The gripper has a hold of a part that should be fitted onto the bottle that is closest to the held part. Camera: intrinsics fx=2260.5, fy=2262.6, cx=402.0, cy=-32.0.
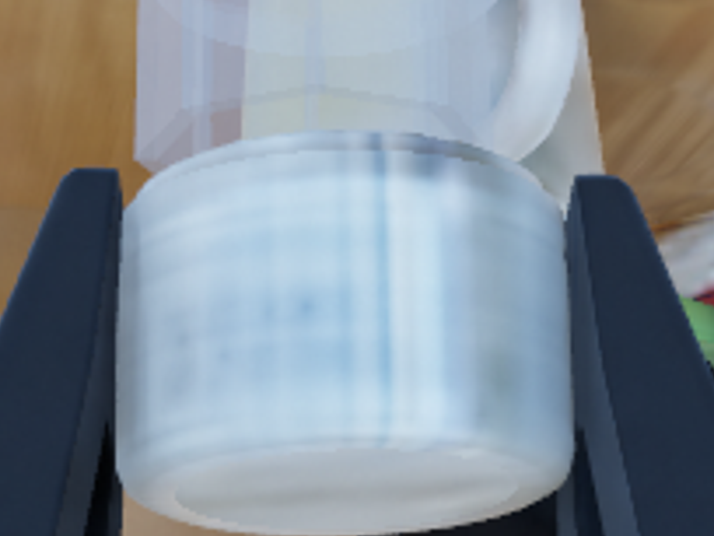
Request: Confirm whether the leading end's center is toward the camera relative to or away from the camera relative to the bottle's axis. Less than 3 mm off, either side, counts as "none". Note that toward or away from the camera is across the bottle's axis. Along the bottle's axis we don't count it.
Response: none
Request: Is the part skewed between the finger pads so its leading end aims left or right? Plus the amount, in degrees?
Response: Left, 1.7°
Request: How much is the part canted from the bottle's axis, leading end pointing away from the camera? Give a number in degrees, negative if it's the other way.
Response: -0.8
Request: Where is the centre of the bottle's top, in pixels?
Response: [314, 157]
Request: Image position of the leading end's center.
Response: [340, 200]
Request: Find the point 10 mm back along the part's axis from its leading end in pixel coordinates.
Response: [343, 347]
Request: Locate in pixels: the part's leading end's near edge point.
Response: [340, 122]
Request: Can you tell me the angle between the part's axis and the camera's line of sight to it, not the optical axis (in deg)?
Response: 69.8°
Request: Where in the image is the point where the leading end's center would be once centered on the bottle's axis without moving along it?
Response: [315, 210]
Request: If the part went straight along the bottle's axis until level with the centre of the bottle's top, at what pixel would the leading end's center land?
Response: [339, 146]
